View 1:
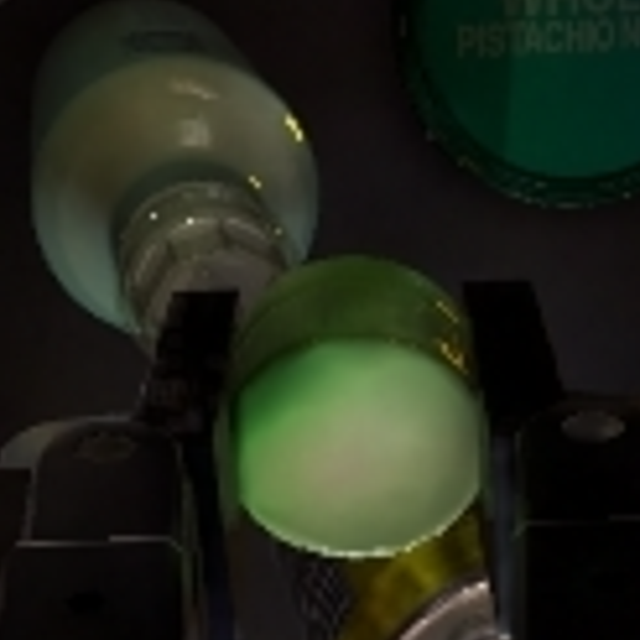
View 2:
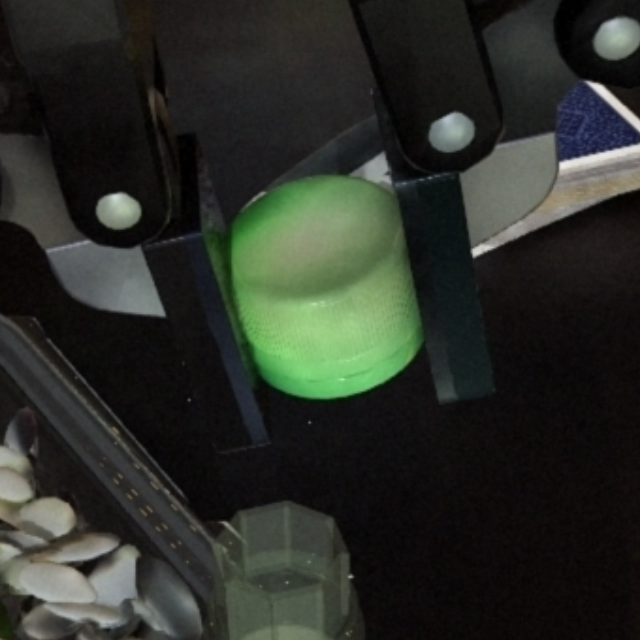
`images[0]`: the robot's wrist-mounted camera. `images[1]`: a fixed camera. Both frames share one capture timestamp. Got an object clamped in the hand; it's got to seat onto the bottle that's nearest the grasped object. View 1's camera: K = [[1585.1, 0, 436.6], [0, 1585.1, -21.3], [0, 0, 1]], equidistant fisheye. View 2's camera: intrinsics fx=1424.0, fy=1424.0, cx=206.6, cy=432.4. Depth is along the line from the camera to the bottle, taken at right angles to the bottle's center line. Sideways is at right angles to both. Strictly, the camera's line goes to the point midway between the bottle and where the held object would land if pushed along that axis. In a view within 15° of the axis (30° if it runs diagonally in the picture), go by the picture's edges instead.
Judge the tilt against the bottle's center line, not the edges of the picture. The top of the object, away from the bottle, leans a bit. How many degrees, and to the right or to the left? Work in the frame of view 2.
10° to the left
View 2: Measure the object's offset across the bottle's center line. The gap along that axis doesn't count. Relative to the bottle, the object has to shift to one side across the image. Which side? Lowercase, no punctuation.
left
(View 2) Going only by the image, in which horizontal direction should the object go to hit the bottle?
Leftward
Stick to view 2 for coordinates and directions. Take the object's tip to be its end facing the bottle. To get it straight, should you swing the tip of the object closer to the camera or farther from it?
closer
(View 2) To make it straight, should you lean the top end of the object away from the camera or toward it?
away
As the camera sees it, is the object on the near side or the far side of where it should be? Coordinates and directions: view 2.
the far side
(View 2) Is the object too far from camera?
Yes
